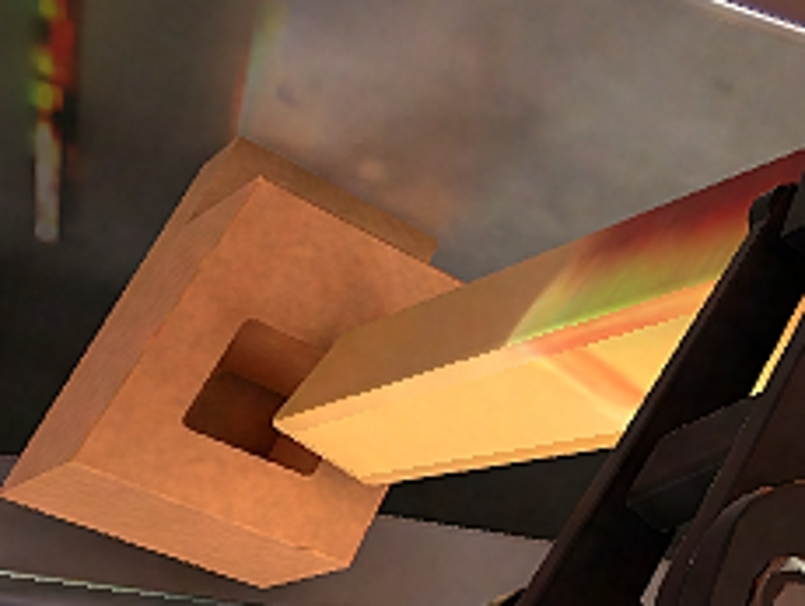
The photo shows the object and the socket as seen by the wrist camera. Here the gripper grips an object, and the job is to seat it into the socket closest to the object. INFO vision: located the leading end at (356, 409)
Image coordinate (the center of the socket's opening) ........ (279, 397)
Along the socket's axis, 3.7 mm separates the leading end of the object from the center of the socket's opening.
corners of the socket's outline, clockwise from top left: (247, 315), (369, 372), (311, 478), (178, 424)
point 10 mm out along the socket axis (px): (300, 388)
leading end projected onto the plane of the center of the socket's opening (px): (348, 412)
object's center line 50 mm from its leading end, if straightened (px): (474, 363)
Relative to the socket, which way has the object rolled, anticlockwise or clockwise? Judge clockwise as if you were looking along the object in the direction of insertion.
clockwise
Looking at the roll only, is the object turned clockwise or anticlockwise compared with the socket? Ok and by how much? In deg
clockwise, 9°
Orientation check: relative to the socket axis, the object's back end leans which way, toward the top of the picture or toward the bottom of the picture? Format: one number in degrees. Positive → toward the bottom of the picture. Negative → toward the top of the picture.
2
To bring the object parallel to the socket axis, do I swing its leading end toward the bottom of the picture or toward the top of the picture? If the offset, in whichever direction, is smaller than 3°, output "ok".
ok
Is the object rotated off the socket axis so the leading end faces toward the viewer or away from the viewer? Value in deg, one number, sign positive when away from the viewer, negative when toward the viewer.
4
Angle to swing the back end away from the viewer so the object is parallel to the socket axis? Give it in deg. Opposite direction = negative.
4
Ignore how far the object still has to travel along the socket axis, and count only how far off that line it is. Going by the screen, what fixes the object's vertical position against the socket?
Bring it higher
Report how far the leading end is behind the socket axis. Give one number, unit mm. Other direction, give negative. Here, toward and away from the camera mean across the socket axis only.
11.1
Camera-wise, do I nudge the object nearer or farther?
nearer
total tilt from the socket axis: 4°
